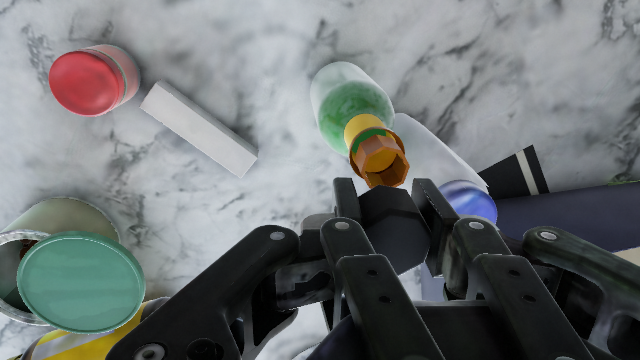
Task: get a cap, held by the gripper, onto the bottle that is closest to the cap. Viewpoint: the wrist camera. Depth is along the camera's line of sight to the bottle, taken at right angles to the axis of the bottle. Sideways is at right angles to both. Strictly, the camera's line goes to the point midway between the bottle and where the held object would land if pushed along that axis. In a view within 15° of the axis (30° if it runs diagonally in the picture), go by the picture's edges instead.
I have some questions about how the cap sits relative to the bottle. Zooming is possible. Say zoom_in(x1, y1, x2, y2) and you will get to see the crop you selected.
zoom_in(280, 120, 430, 270)
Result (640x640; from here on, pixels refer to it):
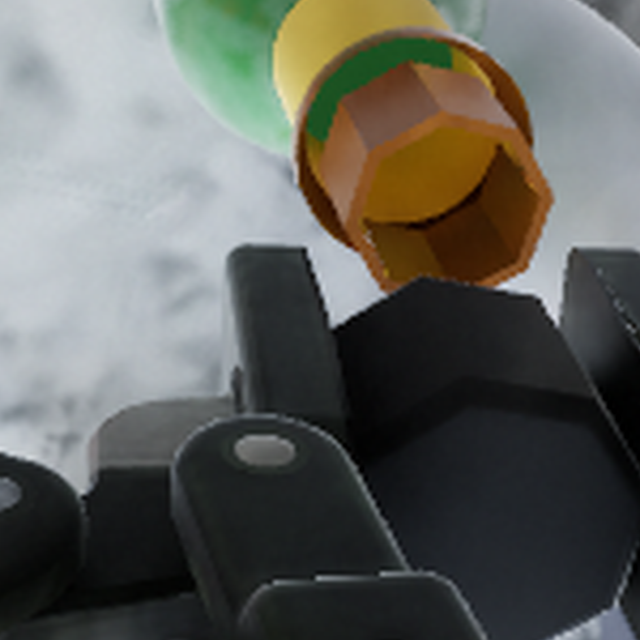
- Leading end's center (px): [437, 405]
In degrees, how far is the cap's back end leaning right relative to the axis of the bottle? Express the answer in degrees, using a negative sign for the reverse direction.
-1
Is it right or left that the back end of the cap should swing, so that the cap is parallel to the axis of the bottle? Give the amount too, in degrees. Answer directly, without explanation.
Right, 1°
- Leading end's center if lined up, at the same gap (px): [527, 344]
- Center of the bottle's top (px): [449, 212]
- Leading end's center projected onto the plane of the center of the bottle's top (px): [373, 264]
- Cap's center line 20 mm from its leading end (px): [485, 527]
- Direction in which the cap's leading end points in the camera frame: [-0.06, -0.41, 0.91]
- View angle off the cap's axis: 31°
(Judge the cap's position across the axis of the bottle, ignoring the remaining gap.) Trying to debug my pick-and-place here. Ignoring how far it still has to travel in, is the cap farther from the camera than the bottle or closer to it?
Farther
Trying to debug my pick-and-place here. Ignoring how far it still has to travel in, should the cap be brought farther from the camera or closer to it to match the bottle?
Closer
